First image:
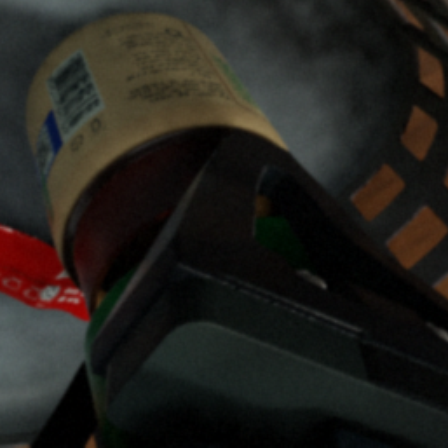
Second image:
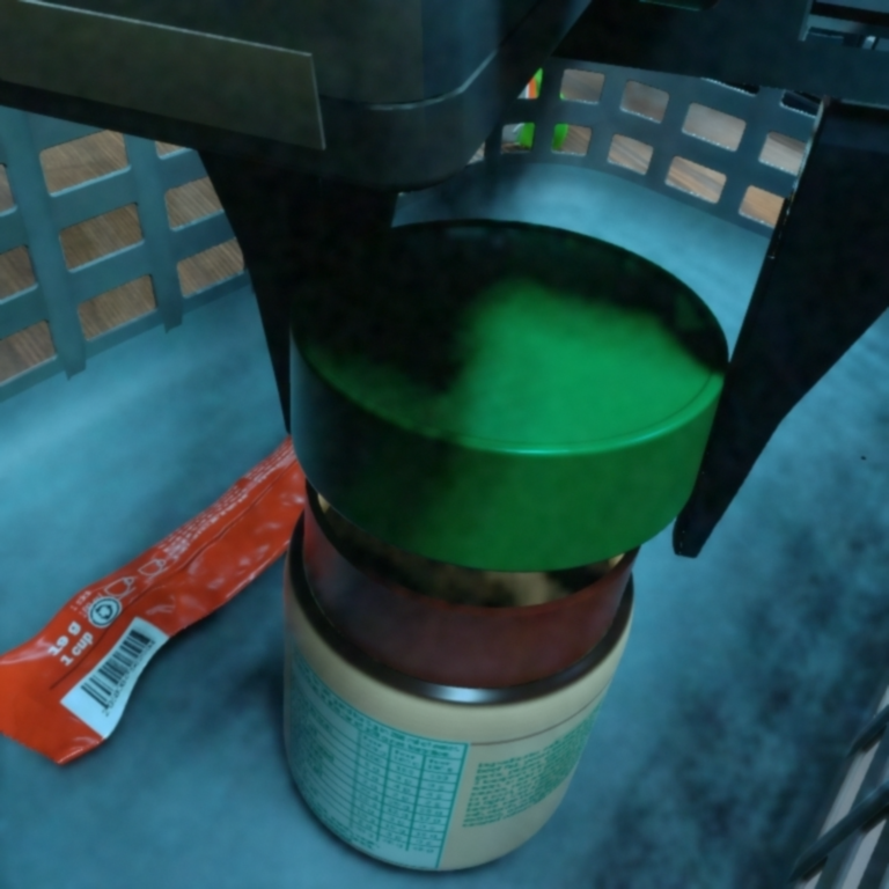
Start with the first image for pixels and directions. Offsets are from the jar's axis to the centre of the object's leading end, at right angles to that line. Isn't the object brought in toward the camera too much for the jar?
Yes
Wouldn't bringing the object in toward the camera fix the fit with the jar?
No
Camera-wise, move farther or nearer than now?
Farther
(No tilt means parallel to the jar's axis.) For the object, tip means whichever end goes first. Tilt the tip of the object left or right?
Left
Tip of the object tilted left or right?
Right
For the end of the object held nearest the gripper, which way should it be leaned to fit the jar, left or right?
right
